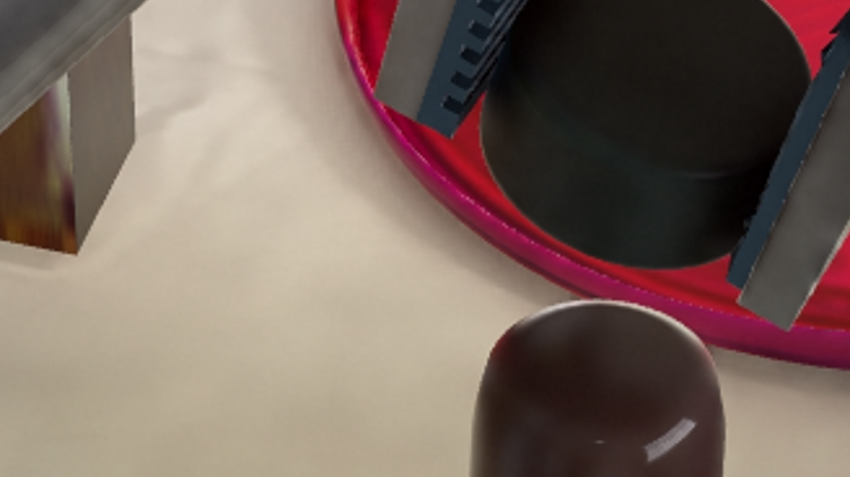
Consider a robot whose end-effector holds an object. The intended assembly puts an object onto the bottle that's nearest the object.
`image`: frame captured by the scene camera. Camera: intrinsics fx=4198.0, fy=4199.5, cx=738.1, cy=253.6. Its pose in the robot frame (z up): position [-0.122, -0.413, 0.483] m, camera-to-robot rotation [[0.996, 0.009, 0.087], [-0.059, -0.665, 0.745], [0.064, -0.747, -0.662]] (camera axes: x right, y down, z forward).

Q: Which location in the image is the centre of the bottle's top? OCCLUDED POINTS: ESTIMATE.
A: (602,363)

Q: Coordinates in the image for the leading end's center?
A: (627,155)

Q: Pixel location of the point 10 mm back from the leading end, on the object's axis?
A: (652,89)

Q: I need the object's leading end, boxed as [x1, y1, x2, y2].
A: [477, 42, 775, 273]

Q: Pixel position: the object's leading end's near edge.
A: (617,268)

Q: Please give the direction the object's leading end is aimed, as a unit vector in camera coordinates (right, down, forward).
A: [-0.28, 0.65, 0.71]

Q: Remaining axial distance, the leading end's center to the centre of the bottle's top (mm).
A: 26.9 mm

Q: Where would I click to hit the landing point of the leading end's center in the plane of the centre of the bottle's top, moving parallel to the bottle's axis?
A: (615,348)

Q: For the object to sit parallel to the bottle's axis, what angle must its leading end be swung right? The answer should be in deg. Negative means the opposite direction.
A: +13

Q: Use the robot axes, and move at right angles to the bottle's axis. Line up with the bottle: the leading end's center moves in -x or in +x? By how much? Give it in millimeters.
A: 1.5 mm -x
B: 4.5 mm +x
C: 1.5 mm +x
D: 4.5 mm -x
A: A

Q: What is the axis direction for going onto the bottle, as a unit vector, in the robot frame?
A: [0.00, 0.00, -1.00]

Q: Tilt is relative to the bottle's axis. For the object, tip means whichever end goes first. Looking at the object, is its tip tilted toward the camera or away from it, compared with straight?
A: away

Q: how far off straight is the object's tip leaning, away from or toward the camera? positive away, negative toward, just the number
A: +6°

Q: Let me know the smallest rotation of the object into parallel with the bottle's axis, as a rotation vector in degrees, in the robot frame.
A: [-7, -12, 0]

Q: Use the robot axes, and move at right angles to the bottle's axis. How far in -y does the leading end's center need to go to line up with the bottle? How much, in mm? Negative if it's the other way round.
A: +2.3

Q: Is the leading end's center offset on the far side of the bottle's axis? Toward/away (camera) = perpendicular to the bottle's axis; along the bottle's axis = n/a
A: Yes

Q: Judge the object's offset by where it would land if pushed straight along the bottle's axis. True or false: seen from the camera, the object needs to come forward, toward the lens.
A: True

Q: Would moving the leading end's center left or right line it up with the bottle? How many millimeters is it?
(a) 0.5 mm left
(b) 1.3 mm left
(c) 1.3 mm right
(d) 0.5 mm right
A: b
